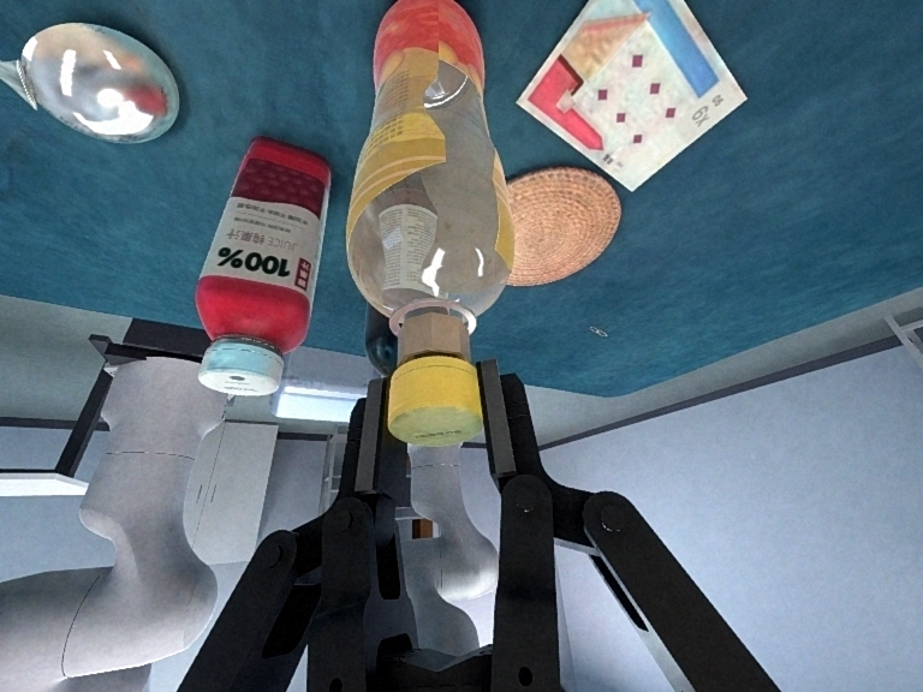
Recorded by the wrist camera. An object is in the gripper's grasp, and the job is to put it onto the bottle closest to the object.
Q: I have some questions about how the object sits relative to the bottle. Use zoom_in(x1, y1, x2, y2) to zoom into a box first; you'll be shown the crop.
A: zoom_in(370, 330, 530, 490)
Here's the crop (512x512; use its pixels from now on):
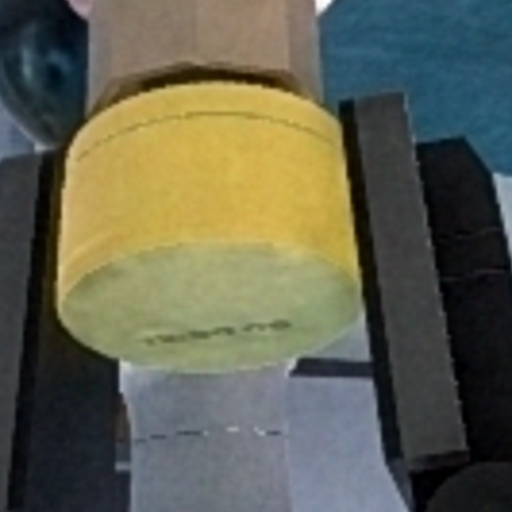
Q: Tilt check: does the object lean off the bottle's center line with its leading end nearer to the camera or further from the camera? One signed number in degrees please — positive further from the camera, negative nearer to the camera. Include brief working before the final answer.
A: Leading end at x=212, y=164
10 mm back along its center line: x=214, y=249
If it were straight, that would be at x=214, y=256
The difference has a component of 5.3 px nearer to the camera
At about 2.94 px/mm, that's 5.3 / 2.94 = 1.8 mm
Its tail end leans asin(1.8 / 10) = 10° that way, so its leading end points further from the camera
So: 10
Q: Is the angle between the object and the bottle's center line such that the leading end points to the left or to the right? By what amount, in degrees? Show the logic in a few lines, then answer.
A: Leading end at x=212, y=164
10 mm back along its center line: x=214, y=249
If it were straight, that would be at x=214, y=256
The difference has a component of 0.3 px to the left
At about 9.94 px/mm, that's 0.3 / 9.94 = 0.0 mm
Its tail end leans asin(0.0 / 10) = 0° that way
So: 0°
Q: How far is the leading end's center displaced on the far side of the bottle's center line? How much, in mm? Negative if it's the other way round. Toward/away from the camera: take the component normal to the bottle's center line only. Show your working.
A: Leading end at x=212, y=164, bottle at x=205, y=112
Gap along the axis ≈ 5.2 mm
Pushed straight on, it lands at x=211, y=119
Its miss has a component of 6.9 px further from the camera
Scale that way ≈ 3.8 px/mm
Offset = 6.9 / 3.8 = 1.8 mm
So: 1.8
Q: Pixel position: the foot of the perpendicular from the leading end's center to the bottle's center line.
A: x=206, y=158
